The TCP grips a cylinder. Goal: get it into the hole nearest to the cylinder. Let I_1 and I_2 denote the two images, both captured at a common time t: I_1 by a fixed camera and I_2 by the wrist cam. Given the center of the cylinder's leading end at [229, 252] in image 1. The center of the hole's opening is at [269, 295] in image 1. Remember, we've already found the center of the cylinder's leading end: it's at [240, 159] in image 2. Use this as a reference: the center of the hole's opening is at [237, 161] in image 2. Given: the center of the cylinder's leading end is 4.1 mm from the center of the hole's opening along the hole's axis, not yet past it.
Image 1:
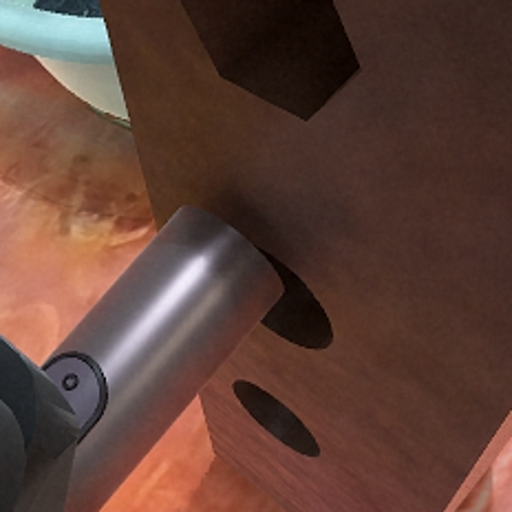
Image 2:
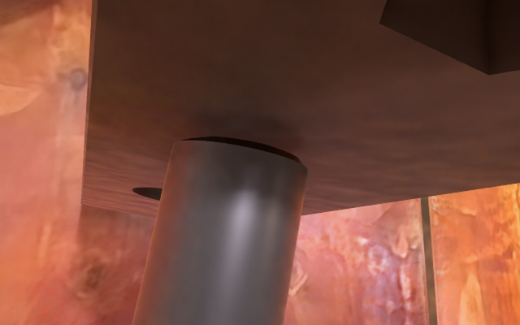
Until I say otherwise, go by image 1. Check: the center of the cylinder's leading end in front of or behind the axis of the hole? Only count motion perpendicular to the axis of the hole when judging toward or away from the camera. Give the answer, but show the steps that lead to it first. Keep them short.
Image 1: leading end at [229, 252], hole at [269, 295]
Image 2: leading end at [240, 159], hole at [237, 161]
Let g be the gap along the axis, d the offset away from image 1's camera, and s the offset to the right in image 1
s ≈ -10.3 mm
In image 1 it looks -0.8 mm out along the axis: 0.92 g + 0.38 d + 0.01 s = -0.8
In image 2 it looks 0.4 mm across the axis (right is positive): -0.67 d + 0.74 s = 0.4
Solving: g = 4.2 mm, d = -12.0 mm
=> In front

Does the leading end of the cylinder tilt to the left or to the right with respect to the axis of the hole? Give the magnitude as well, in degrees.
3° left

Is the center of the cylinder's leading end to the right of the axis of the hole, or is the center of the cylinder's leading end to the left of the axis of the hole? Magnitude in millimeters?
10.3 mm left

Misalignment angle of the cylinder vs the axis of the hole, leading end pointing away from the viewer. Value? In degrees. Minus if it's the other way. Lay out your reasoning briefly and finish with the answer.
Leading end at [229, 252]
30 mm back along its center line: [113, 386]
If it were straight, that would be at [108, 378]
The difference has a component of 3.4 px away from the viewer
At about 1.07 px/mm, that's 3.4 / 1.07 = 3.2 mm
Its tail end leans asin(3.2 / 30) = 6° that way, so its leading end points toward the viewer
=> -6

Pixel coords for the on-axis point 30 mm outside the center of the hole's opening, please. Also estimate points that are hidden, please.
[160, 412]

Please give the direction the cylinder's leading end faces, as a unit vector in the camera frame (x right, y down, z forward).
[0.65, -0.75, 0.12]

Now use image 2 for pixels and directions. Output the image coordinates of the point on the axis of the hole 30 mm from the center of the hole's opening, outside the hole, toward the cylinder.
[213, 314]

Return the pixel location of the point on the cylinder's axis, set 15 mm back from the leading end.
[222, 251]

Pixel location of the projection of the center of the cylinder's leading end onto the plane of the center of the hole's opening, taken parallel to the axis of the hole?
[244, 136]

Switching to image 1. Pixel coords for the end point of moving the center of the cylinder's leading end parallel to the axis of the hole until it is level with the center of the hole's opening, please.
[245, 236]
